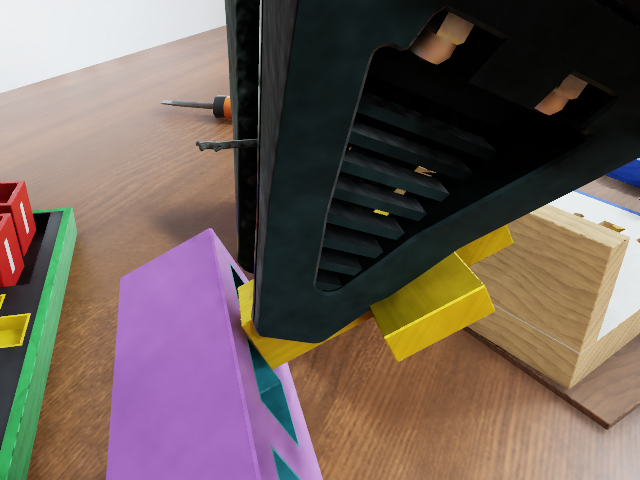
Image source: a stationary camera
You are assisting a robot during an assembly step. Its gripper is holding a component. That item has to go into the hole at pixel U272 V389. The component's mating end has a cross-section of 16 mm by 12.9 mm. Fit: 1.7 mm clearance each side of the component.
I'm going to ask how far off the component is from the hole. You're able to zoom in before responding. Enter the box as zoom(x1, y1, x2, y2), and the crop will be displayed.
zoom(40, 180, 340, 480)
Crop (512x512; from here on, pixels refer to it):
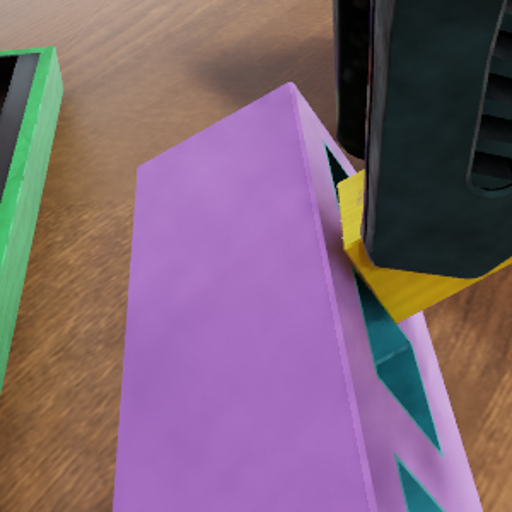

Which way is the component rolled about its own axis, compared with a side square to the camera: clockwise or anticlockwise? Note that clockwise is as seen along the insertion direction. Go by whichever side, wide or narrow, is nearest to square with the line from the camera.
anticlockwise

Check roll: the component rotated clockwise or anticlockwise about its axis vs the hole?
clockwise

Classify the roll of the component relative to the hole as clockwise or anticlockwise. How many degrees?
7° clockwise

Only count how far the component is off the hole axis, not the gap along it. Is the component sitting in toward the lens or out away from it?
in

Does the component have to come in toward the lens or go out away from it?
out

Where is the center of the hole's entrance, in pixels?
(396, 358)

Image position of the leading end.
(364, 252)

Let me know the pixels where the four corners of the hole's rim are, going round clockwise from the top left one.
(353, 268), (411, 344), (441, 453), (377, 375)

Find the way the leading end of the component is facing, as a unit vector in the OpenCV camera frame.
[-0.88, 0.47, 0.04]

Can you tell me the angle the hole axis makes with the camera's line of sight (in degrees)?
78

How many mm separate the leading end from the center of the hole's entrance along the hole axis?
3.0 mm

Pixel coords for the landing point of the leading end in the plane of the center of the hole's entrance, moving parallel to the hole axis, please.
(343, 263)
